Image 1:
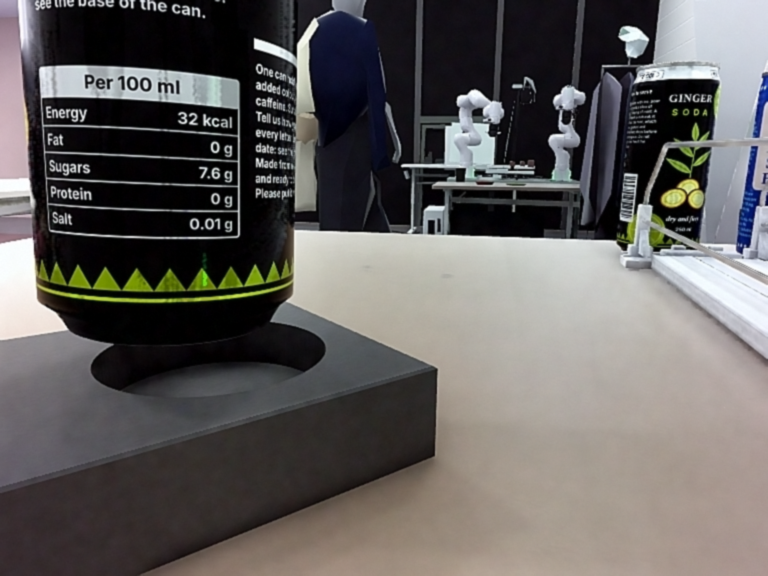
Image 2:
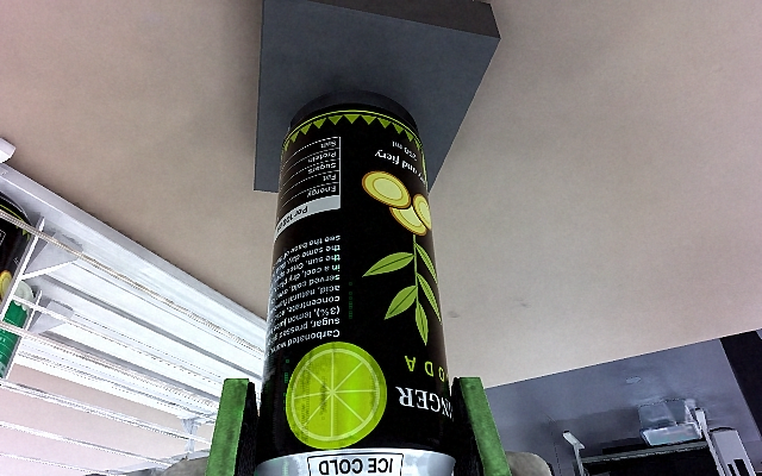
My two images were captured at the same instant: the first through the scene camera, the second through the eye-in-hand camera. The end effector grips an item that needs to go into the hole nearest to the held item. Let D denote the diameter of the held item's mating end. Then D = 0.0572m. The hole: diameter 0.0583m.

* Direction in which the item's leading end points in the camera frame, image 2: [-0.04, -0.84, 0.54]
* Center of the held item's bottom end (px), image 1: [174, 320]
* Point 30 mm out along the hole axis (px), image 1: [207, 238]
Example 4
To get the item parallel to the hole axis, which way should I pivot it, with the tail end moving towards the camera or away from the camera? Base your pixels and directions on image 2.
Towards
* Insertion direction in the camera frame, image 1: [-0.01, 0.97, 0.23]
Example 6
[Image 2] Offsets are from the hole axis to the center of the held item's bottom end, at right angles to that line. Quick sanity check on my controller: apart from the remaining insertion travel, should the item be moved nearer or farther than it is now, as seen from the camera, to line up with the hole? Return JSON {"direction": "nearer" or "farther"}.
{"direction": "farther"}
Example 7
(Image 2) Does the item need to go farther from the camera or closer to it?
Farther from the camera, by 10.5 mm.
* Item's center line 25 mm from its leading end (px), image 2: [353, 190]
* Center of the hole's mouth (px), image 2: [353, 143]
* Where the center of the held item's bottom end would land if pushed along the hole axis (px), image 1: [178, 362]
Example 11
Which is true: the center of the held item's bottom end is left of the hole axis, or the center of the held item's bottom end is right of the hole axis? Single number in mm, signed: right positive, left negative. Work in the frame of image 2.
-0.4
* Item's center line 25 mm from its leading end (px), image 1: [172, 218]
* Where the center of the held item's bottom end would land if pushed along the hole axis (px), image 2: [352, 125]
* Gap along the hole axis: 10.8 mm
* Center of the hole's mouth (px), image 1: [214, 351]
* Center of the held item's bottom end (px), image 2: [352, 143]
